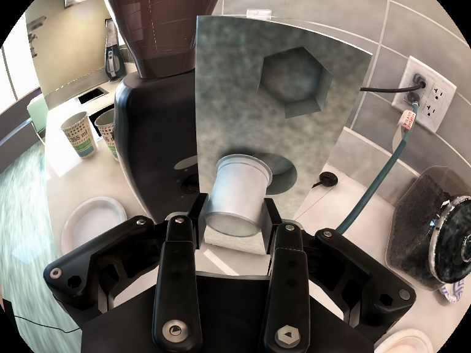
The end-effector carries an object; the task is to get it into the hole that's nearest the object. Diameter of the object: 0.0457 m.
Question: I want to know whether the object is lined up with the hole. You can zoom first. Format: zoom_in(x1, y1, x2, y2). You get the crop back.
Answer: zoom_in(170, 100, 330, 260)
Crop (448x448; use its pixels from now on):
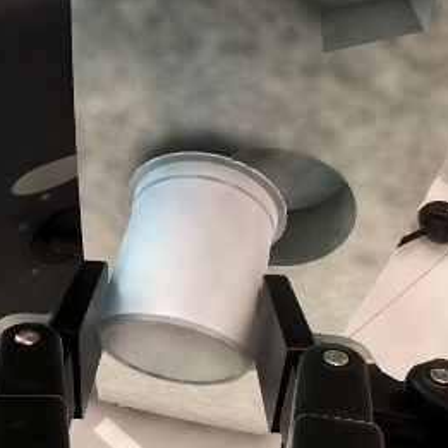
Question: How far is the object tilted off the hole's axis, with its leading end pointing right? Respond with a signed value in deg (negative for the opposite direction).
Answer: 0
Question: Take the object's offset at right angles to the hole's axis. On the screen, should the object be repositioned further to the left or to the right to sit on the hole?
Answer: It should be repositioned further to the right.
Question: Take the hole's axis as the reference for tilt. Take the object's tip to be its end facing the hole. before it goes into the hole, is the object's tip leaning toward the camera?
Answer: yes
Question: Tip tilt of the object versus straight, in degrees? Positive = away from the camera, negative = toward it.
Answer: -6°
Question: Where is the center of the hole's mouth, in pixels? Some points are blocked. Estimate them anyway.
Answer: (274, 213)
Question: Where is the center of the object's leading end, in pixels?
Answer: (206, 207)
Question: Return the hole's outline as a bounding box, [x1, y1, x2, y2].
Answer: [193, 147, 356, 266]
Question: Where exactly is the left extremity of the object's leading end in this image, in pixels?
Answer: (128, 194)
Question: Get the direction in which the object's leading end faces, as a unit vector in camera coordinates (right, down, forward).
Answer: [0.20, -0.77, 0.61]
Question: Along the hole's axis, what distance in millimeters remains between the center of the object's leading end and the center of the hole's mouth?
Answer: 1.7 mm
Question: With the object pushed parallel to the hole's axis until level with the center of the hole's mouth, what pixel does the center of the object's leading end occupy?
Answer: (207, 203)
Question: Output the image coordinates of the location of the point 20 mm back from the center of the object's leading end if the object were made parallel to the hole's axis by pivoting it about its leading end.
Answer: (193, 261)
